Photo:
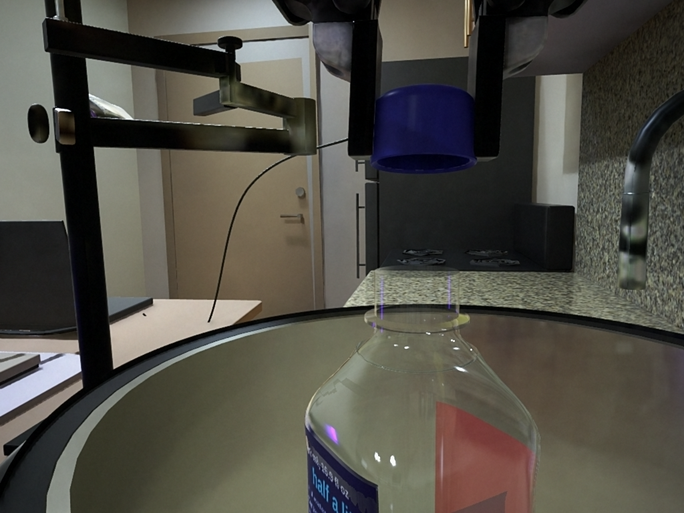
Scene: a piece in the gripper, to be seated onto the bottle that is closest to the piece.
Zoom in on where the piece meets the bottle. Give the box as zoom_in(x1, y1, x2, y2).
zoom_in(290, 60, 540, 310)
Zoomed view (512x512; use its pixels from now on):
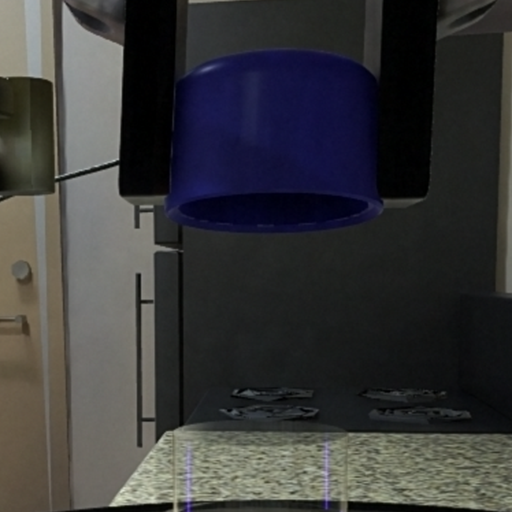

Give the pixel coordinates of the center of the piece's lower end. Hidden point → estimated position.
[271, 215]

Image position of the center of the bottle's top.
[259, 431]

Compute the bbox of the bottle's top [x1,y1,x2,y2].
[172, 419, 348, 446]

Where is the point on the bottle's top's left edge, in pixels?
[172, 431]

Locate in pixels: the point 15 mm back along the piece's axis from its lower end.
[273, 111]

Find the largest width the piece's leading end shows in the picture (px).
219 px

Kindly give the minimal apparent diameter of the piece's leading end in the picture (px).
42 px

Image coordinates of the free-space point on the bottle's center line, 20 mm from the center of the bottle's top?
[259, 295]

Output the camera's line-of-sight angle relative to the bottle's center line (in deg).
81 deg

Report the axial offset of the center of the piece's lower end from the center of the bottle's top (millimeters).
31.5 mm

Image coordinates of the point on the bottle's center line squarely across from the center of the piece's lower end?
[260, 214]

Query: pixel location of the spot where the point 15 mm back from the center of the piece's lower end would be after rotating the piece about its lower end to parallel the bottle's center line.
[272, 108]

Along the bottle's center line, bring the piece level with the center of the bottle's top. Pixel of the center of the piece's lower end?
[270, 430]

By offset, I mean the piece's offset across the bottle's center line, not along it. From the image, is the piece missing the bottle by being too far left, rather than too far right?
No

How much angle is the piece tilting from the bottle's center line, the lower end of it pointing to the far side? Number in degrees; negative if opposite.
-8

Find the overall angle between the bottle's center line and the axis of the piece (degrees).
8 deg
